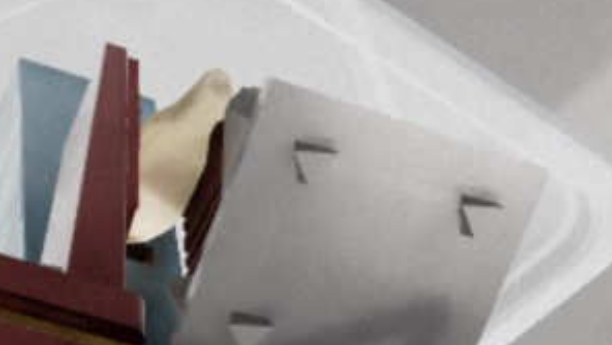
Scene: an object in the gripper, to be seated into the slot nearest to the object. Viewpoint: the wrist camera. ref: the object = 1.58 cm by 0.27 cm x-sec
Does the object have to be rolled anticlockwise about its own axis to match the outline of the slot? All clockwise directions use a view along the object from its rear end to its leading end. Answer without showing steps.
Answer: No
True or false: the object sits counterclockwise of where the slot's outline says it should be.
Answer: True.
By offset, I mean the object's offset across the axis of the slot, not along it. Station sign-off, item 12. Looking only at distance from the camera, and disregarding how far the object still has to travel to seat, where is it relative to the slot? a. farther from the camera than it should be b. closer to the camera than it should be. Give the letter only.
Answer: a
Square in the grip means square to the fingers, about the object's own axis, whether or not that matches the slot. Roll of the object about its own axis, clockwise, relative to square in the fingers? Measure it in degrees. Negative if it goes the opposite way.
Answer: -12
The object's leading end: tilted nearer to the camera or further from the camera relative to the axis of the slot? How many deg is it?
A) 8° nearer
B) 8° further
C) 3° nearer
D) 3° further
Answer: A
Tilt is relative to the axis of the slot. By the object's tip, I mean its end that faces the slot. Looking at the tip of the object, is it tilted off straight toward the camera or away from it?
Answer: Toward
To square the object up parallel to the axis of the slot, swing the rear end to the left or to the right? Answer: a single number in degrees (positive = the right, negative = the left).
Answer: -1
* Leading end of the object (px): (122, 237)
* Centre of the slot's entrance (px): (107, 243)
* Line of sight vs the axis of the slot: 53°
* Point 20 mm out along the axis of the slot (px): (155, 159)
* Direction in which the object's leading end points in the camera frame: [-0.45, 0.74, 0.50]
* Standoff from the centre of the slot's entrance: 1.6 mm
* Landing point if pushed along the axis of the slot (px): (118, 243)
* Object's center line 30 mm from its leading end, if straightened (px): (198, 105)
